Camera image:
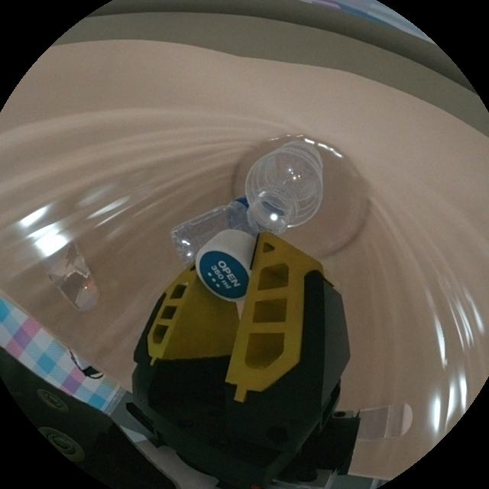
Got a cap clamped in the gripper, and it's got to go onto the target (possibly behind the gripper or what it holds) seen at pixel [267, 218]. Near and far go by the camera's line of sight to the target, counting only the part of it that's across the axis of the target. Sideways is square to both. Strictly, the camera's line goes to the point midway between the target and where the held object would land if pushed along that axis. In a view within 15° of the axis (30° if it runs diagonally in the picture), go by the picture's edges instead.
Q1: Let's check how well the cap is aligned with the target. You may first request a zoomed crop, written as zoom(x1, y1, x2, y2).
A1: zoom(170, 160, 320, 310)
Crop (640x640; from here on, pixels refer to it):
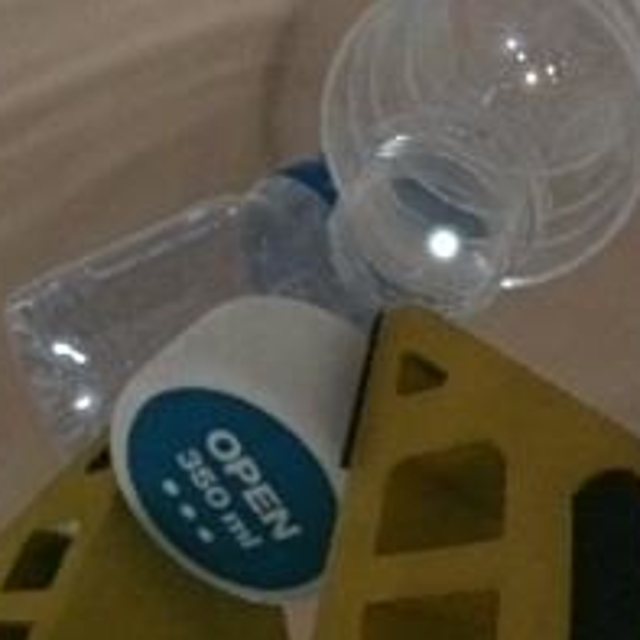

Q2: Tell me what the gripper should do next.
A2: Swing the cap's back end 6 degrees right and 7 degrees away from the camera, pivoting on its leading end. Shift the cap 2 mm right and 6 mm towards the camera. Then slide it straight on.

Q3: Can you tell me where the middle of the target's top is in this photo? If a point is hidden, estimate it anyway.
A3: (414, 251)

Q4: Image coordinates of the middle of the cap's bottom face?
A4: (291, 421)

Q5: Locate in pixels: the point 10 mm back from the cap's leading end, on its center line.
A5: (249, 469)

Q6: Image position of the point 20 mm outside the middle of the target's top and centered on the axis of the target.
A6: (368, 330)

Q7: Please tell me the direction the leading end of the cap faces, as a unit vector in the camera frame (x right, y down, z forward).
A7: [0.40, -0.44, 0.80]

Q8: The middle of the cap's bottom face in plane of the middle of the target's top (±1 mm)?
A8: No

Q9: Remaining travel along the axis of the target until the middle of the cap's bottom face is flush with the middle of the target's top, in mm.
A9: 34 mm

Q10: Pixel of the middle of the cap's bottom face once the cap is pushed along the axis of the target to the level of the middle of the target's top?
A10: (382, 274)
